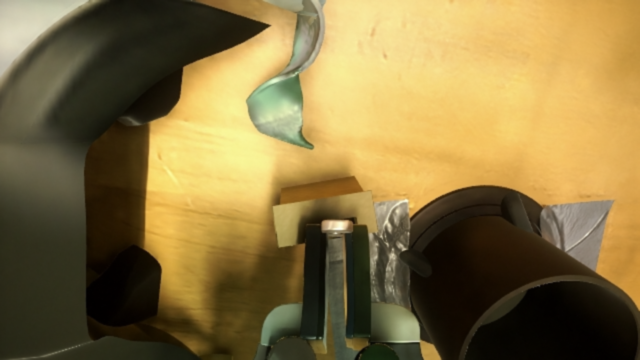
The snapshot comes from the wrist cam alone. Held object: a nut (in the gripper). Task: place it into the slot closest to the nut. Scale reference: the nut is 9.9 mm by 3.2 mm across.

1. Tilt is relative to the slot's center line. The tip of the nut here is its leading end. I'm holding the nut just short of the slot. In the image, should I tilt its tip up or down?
Up

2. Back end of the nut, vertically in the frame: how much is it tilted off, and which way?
10.3°, up

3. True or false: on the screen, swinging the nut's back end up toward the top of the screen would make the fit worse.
True

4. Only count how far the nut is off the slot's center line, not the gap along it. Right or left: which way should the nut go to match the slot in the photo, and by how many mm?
Right, 3 mm

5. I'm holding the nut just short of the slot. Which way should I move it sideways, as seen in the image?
Right.

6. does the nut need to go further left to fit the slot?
no

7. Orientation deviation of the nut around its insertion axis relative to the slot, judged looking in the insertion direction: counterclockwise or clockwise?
clockwise

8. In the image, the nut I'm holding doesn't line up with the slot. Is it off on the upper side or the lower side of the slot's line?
lower

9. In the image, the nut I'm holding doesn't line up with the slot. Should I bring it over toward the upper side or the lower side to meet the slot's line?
upper
